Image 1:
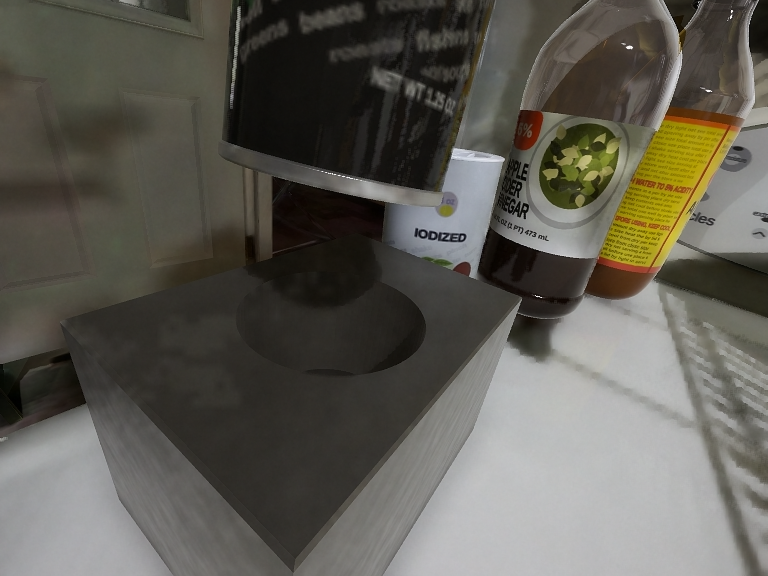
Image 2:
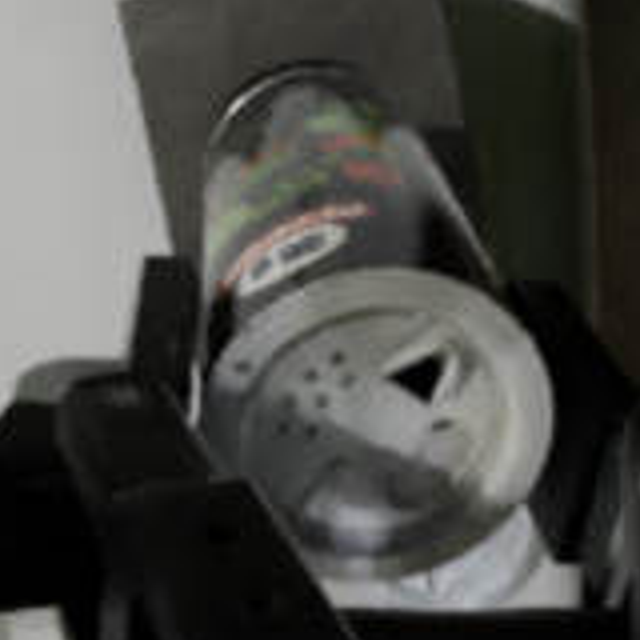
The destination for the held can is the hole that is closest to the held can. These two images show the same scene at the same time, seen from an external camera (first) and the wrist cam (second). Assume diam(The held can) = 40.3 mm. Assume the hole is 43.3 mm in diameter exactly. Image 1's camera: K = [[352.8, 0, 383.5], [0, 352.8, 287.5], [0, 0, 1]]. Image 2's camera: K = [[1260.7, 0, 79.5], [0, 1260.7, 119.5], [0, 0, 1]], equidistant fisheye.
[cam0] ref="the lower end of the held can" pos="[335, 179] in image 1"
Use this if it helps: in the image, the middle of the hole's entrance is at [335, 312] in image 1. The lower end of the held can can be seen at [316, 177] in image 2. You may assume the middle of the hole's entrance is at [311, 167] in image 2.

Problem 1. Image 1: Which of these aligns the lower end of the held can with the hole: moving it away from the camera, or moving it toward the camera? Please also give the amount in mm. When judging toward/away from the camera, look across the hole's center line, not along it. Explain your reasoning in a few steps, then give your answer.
Leading end at [335, 179], hole at [335, 312]
Gap along the axis ≈ 30.9 mm
Pushed straight in, it lands at [324, 317]
Its miss has a component of 5.8 px toward the camera
Scale that way ≈ 2.34 px/mm
Offset = 5.8 / 2.34 = 2.5 mm
=> 2.5 mm away
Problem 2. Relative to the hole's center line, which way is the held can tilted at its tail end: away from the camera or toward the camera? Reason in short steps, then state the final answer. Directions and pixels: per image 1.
Leading end at [335, 179]
20 mm back along its center line: [357, 59]
If it were straight, that would be at [345, 53]
The difference has a component of 1.4 px away from the camera
At about 0.61 px/mm, that's 1.4 / 0.61 = 2.3 mm
Its tail end leans asin(2.3 / 20) = 7° that way, so its leading end points toward the camera
=> Away
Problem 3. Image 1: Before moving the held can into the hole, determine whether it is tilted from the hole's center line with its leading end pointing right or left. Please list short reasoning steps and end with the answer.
Leading end at [335, 179]
20 mm back along its center line: [357, 59]
If it were straight, that would be at [345, 53]
The difference has a component of 11.9 px right
At about 6.13 px/mm, that's 11.9 / 6.13 = 1.9 mm
Its tail end leans asin(1.9 / 20) = 5° that way, so its leading end points left
=> Left
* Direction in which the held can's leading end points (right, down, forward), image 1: [-0.23, 0.91, 0.34]
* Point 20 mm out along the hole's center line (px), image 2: [316, 184]
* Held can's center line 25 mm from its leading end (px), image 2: [328, 226]
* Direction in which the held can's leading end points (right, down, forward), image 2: [0.10, -0.27, 0.96]
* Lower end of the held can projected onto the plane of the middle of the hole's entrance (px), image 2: [308, 151]
